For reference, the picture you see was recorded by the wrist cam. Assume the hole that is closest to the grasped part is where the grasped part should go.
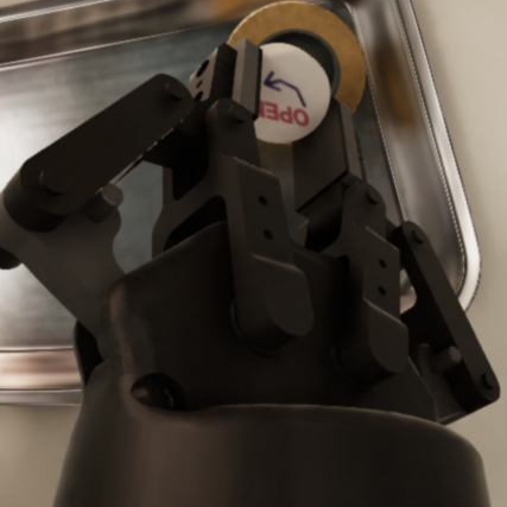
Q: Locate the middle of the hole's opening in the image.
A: (293, 75)
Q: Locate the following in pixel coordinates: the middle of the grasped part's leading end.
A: (274, 89)
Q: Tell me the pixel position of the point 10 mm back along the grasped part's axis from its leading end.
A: (282, 97)
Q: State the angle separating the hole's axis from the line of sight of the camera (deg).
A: 10
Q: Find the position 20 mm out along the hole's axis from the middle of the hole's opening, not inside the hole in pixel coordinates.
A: (297, 83)
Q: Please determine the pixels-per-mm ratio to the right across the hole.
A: 2.6
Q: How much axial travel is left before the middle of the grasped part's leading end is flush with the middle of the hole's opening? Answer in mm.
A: Can't tell exactly from nearly end-on: roughly 21 to 47 mm. A look from the side would help.
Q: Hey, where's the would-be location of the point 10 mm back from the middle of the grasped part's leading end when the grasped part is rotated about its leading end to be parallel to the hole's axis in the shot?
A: (275, 94)
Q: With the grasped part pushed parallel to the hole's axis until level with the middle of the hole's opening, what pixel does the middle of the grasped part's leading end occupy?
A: (271, 73)
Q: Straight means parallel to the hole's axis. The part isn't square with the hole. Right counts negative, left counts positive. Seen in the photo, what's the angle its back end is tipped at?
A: -13°
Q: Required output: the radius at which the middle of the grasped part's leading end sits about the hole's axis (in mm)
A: 8.8
